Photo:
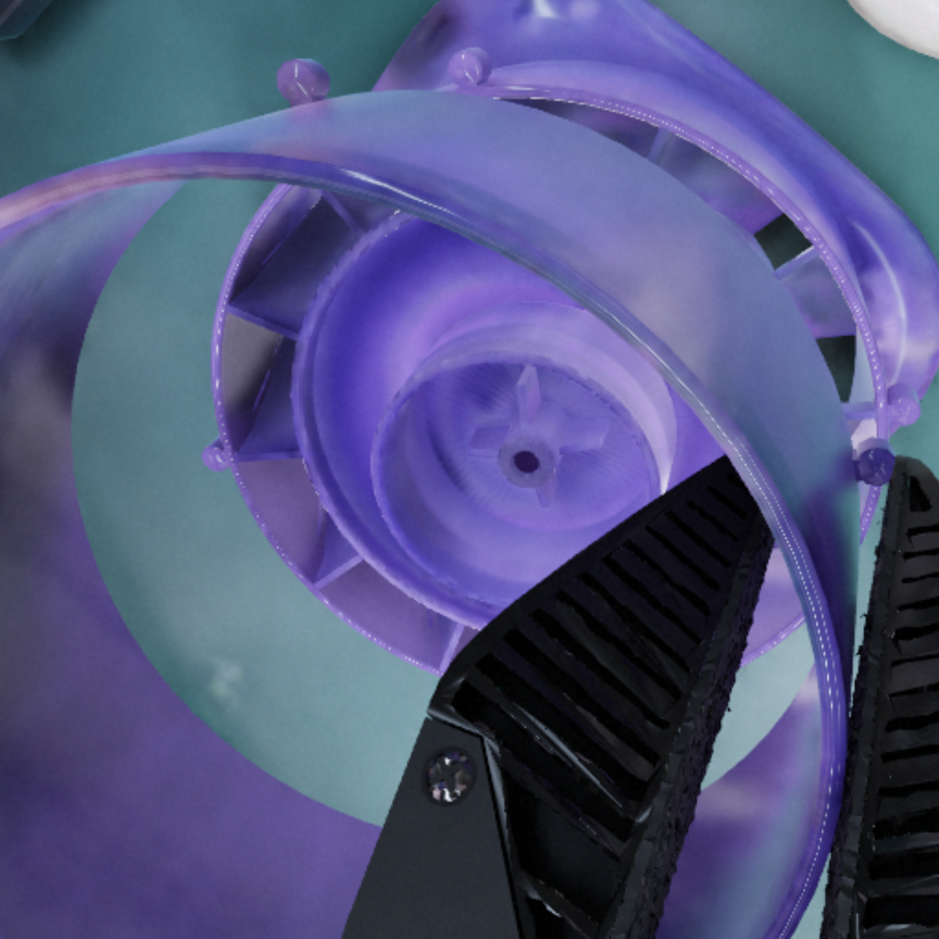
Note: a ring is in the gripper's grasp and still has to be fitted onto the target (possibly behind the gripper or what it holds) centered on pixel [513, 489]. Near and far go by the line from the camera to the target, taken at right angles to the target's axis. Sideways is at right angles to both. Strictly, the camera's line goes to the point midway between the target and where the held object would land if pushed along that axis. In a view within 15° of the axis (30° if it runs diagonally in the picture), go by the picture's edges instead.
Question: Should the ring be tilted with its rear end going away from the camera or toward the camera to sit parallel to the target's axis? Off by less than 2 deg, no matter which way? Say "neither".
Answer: away
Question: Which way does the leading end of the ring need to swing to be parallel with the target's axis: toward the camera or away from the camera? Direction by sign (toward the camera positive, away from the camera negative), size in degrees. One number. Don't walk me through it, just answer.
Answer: 5.6
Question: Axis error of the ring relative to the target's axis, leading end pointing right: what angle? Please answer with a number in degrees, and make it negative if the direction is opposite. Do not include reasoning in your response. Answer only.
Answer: 3.9
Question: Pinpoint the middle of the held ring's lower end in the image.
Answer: (439, 518)
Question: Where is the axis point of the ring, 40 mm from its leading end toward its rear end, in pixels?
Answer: (324, 666)
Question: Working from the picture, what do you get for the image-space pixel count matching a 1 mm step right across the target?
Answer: 6.0
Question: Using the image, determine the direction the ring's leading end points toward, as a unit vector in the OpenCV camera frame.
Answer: [0.14, -0.29, 0.95]
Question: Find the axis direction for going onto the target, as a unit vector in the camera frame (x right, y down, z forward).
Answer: [0.13, -0.40, 0.91]
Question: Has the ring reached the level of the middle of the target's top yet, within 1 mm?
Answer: no
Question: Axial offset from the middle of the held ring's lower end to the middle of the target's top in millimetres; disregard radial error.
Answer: 15 mm
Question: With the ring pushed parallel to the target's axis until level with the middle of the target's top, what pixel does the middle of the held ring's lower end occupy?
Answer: (466, 471)
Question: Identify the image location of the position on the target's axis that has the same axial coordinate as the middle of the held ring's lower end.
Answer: (490, 537)
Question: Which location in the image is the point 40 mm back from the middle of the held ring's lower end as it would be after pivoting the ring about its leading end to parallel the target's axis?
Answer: (334, 700)
